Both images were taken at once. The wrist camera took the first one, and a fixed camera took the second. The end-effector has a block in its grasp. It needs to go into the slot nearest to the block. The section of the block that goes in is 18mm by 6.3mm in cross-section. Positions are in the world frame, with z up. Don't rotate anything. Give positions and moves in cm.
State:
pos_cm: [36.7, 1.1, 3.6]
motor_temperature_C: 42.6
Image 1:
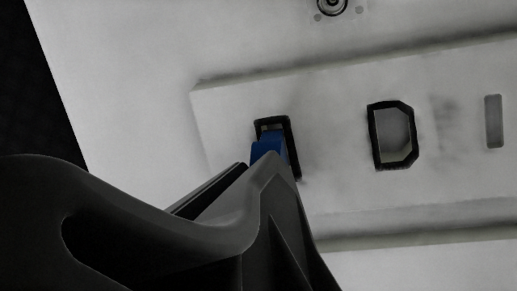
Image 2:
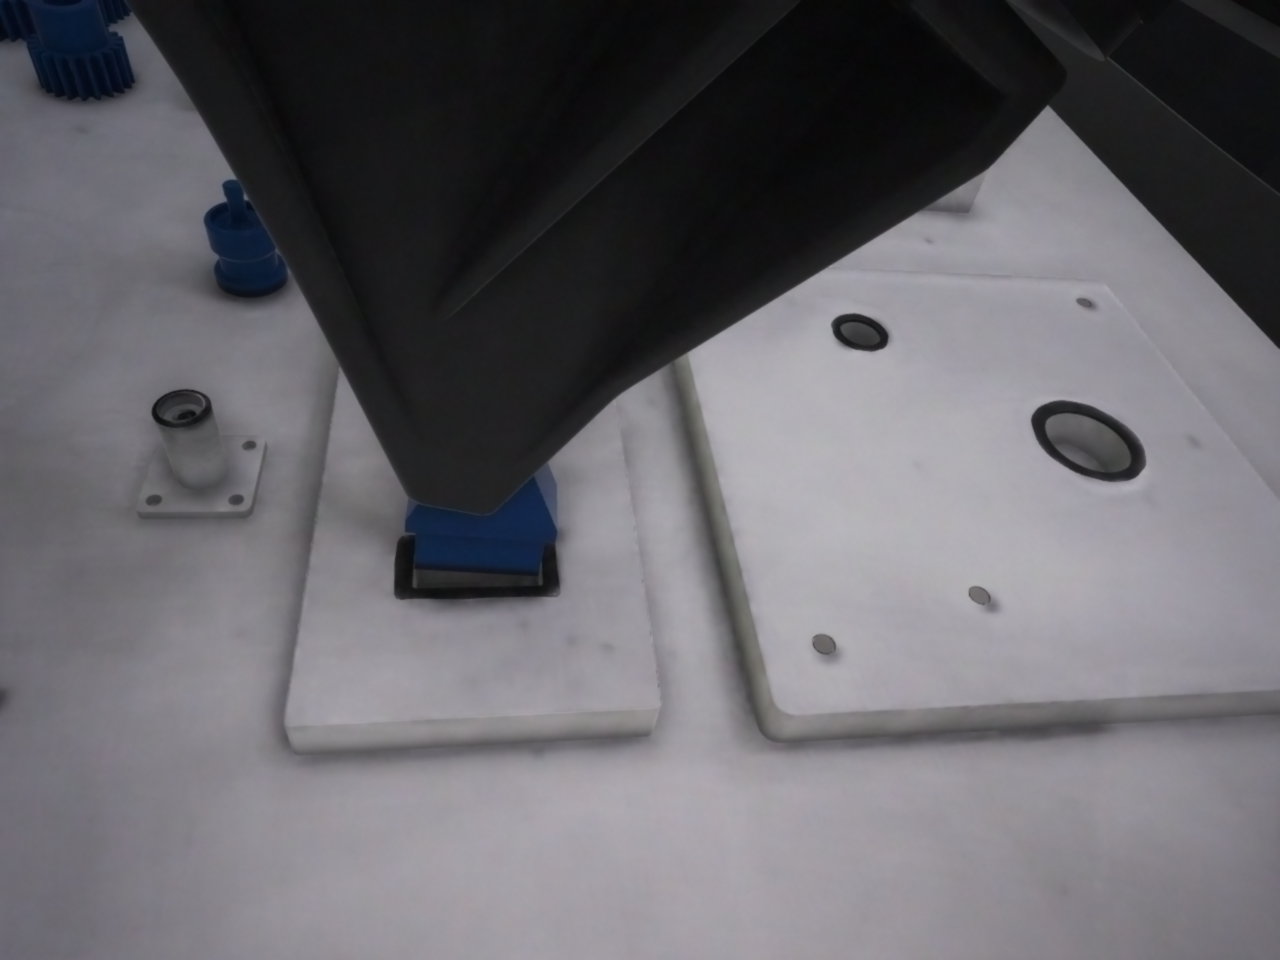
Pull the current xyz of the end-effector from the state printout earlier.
[36.7, 1.1, 3.6]

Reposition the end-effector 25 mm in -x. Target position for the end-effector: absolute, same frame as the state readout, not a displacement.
[34.2, 1.1, 3.6]
